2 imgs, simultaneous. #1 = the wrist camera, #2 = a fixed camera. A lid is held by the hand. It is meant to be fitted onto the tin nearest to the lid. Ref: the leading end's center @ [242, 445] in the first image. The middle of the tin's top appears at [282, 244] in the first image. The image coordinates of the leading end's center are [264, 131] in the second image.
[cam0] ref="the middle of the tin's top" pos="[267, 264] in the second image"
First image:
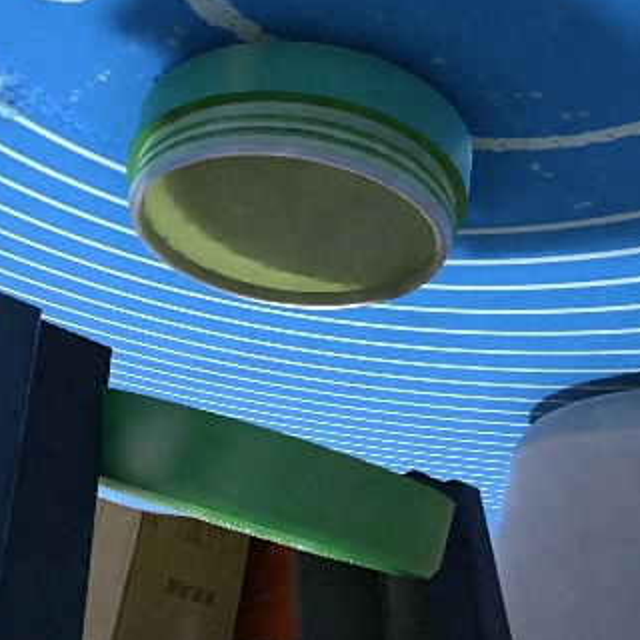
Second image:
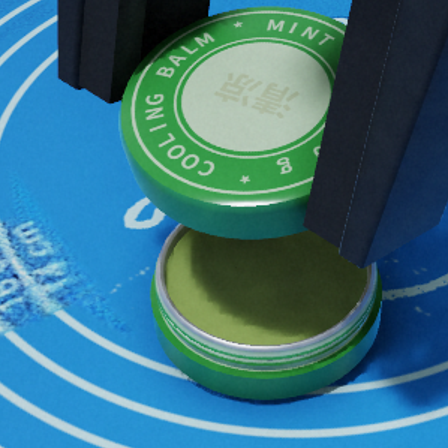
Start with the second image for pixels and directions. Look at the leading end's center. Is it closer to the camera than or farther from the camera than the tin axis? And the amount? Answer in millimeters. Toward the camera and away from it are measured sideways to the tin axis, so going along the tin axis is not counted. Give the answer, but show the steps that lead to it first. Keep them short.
The second image: leading end at [264, 131], tin at [267, 264]
The first image: leading end at [242, 445], tin at [282, 244]
Let g be the gap along the axis, d the offset away from the second image's camera, and s the offset to the right in the second image
s ≈ 0.2 mm
In the second image it looks 22.9 mm out along the axis: 0.68 g + 0.74 d = 22.9
In the first image it looks 22.6 mm out along the axis: 0.88 g - 0.46 d - 0.05 s = 22.6
Solving: g = 28.3 mm, d = 5.0 mm
So: Farther, 5.0 mm
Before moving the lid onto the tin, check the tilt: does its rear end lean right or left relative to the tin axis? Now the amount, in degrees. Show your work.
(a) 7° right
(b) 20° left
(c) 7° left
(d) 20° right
Leading end at [264, 131]
10 mm back along its center line: [255, 90]
If it were straight, that would be at [262, 85]
The difference has a component of 7.2 px left
At about 6.13 px/mm, that's 7.2 / 6.13 = 1.2 mm
Its rear end leans asin(1.2 / 10) = 7° that way, so its leading end points right
So: c
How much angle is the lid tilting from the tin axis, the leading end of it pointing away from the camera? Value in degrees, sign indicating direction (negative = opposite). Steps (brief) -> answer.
If it were straight, the lid would be seen about 49° from end-on
It's seen about 43° from end-on
Its rear end leans 49 - 43 = 6° closer to the camera, so its leading end points farther from the camera
So: 6
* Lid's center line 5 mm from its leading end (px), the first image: [229, 488]
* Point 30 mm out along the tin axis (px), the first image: [241, 469]
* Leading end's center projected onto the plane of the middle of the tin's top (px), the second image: [267, 244]
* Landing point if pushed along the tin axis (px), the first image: [282, 224]
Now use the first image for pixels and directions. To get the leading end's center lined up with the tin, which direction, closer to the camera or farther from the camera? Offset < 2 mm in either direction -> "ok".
Farther
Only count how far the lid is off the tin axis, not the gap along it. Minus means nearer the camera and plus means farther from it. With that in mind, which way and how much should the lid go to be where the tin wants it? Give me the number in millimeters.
+5.2 mm
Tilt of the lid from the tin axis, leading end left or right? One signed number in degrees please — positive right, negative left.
6
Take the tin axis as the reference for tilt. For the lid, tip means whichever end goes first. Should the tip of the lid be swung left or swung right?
It should be swung left.
